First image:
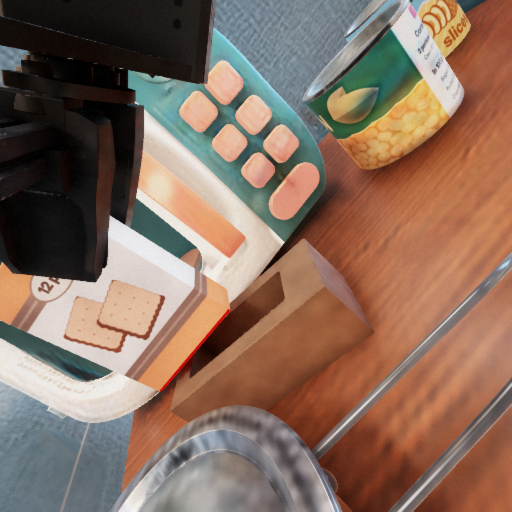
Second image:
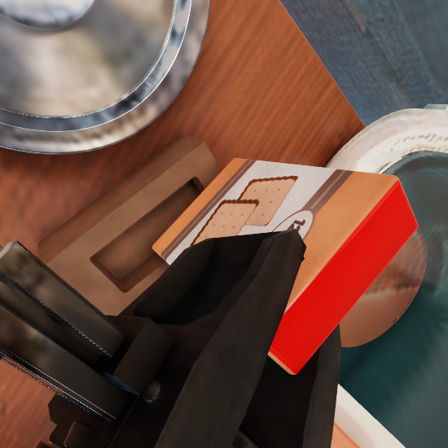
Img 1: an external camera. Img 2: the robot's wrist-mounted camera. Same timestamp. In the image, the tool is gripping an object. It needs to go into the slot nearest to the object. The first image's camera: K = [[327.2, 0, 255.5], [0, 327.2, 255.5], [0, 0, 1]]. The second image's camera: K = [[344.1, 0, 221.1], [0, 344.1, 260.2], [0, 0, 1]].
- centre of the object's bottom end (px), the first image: (195, 340)
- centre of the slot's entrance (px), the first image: (234, 324)
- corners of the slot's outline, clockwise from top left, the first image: (196, 342), (279, 270), (285, 299), (189, 379)
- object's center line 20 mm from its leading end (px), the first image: (154, 318)
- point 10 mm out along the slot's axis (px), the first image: (216, 309)
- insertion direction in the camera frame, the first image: [0.71, 0.62, 0.33]
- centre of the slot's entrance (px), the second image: (159, 236)
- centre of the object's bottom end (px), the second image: (206, 215)
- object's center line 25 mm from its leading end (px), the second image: (237, 230)
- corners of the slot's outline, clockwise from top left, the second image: (87, 259), (196, 175), (222, 216), (124, 294)
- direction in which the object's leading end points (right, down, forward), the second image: [-0.46, -0.30, 0.83]
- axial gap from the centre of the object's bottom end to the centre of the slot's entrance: 4.2 mm
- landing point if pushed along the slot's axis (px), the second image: (202, 212)
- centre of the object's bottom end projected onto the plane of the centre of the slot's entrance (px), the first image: (203, 345)
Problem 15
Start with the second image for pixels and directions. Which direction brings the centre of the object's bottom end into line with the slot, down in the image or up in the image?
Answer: down
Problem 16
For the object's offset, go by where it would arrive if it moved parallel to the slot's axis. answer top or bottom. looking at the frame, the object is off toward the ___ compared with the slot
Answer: top
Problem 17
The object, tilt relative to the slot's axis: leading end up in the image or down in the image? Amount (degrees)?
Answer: 6 degrees down
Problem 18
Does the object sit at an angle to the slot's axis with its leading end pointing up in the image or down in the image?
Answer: down
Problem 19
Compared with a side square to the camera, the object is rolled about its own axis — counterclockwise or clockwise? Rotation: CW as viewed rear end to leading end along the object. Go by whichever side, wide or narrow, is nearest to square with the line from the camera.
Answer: clockwise
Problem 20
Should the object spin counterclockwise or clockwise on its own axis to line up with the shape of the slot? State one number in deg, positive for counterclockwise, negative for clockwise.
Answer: -7
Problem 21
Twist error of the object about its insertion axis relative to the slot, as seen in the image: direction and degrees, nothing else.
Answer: counterclockwise 7°
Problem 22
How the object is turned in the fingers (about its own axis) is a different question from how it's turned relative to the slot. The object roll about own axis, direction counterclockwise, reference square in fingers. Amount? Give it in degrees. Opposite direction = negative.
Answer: 6
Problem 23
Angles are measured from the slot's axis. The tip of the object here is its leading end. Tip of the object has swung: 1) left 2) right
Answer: 1
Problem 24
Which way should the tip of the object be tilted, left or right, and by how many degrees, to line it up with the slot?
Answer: Right, 3 degrees
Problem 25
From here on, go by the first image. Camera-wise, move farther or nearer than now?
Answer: Nearer
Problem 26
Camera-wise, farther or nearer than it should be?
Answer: Farther
